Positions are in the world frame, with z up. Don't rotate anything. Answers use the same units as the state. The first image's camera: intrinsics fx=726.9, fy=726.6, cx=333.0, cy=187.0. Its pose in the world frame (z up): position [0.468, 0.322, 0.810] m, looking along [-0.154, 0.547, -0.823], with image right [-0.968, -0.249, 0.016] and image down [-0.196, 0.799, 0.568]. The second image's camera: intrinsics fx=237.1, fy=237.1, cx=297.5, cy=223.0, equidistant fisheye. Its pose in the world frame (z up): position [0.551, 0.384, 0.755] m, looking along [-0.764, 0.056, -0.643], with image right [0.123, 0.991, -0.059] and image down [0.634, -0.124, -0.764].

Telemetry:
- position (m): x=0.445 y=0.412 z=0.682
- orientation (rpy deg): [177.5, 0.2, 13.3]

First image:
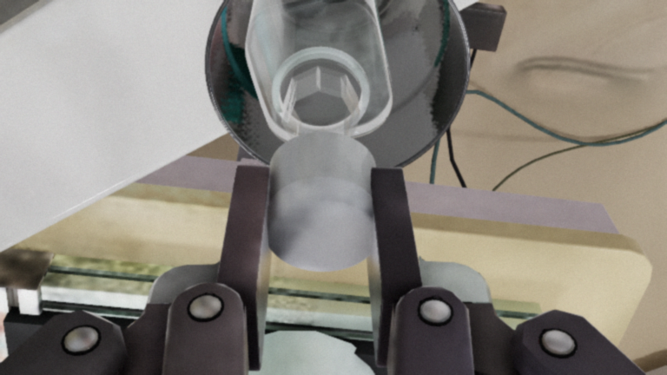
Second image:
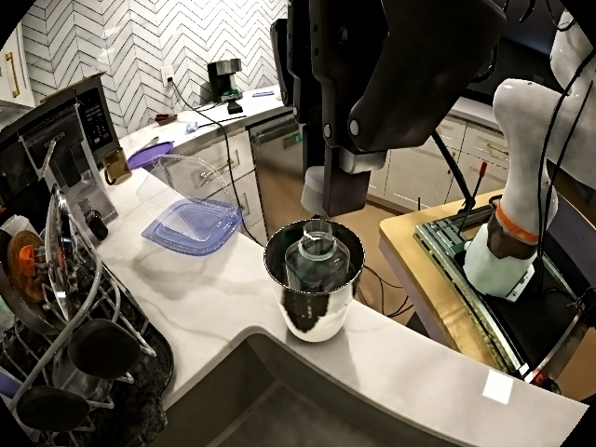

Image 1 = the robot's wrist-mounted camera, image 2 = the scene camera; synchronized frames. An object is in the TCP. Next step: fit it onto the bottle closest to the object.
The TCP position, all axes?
x=0.445 y=0.412 z=0.682
